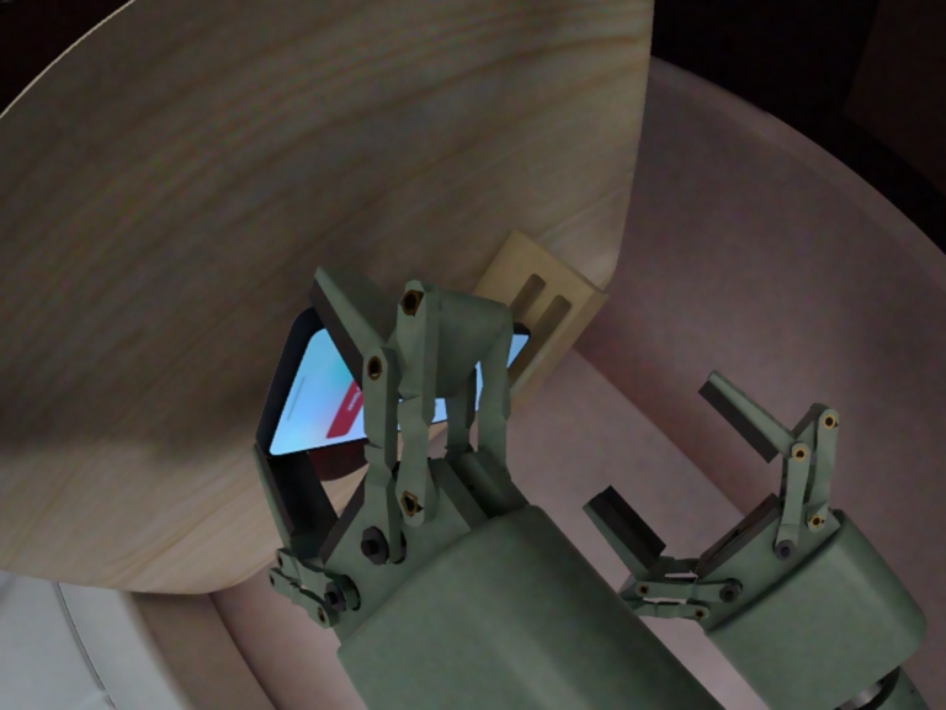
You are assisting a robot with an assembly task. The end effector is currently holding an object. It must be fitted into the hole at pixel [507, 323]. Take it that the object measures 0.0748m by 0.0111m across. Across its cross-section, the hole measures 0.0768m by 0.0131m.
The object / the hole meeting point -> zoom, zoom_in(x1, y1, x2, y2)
zoom_in(180, 120, 640, 580)
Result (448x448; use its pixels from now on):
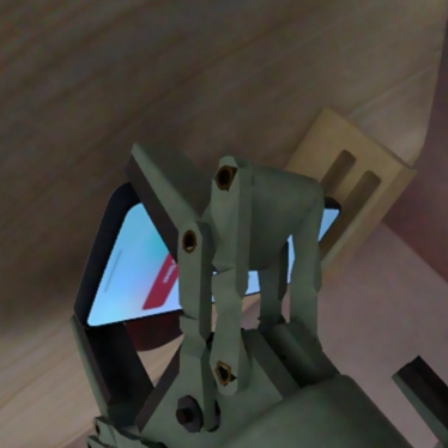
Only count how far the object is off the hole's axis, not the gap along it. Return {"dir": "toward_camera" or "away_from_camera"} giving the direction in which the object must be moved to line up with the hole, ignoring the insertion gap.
{"dir": "toward_camera"}
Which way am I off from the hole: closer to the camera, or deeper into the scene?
Deeper into the scene.
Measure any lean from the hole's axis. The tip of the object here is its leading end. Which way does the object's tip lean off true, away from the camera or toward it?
Away
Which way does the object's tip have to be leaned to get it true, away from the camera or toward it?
Toward
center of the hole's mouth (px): (318, 198)
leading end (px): (311, 243)
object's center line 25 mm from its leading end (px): (290, 245)
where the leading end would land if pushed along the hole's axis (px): (312, 243)
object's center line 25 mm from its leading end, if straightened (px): (290, 245)
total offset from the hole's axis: 32 mm
